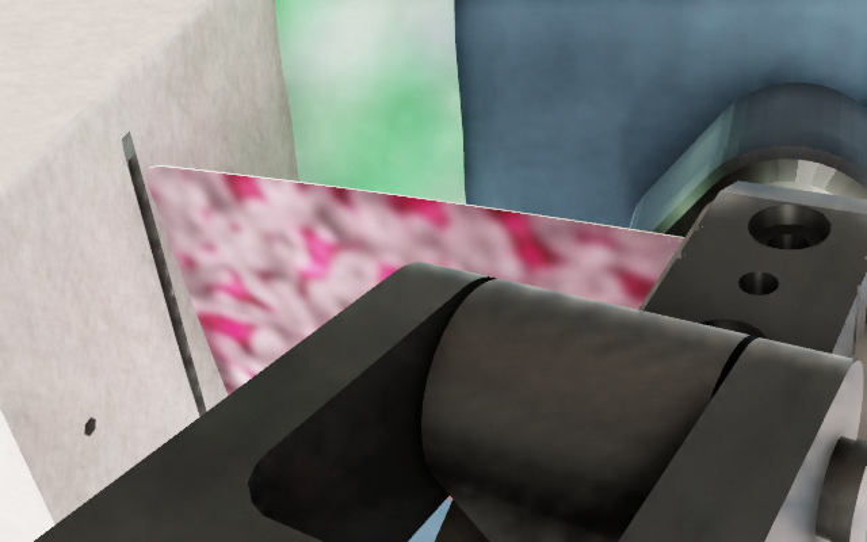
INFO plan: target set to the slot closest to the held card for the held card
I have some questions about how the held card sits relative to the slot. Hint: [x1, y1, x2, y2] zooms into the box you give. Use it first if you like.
[50, 70, 520, 540]
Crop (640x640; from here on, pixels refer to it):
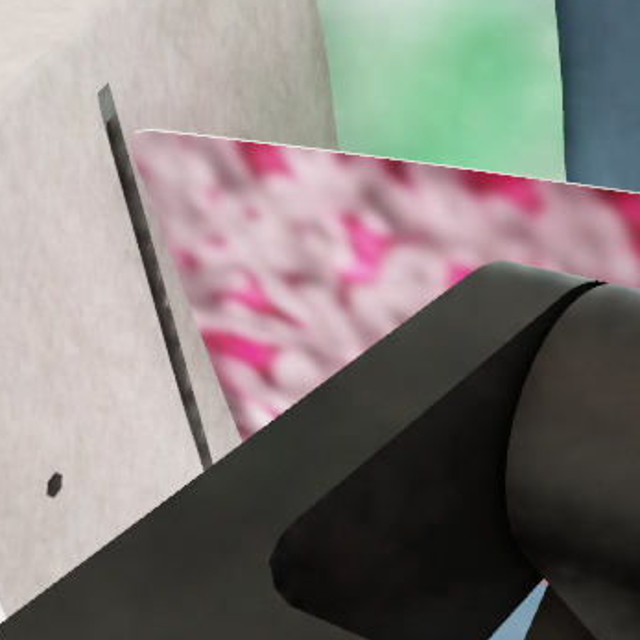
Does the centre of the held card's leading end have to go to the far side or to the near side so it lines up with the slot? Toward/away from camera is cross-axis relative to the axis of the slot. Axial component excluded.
far side
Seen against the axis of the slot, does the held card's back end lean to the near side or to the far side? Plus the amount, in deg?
near side, 10 degrees
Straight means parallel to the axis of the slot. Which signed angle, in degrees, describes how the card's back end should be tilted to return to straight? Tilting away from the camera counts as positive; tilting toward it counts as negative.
+10°
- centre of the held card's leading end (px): [204, 341]
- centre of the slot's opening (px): [169, 333]
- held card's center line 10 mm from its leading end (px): [277, 357]
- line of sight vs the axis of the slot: 61 degrees
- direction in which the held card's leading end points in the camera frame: [-0.89, -0.16, 0.42]
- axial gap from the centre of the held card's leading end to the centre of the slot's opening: 5.4 mm
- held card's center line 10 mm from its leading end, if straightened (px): [285, 357]
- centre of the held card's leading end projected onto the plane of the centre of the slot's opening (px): [162, 332]
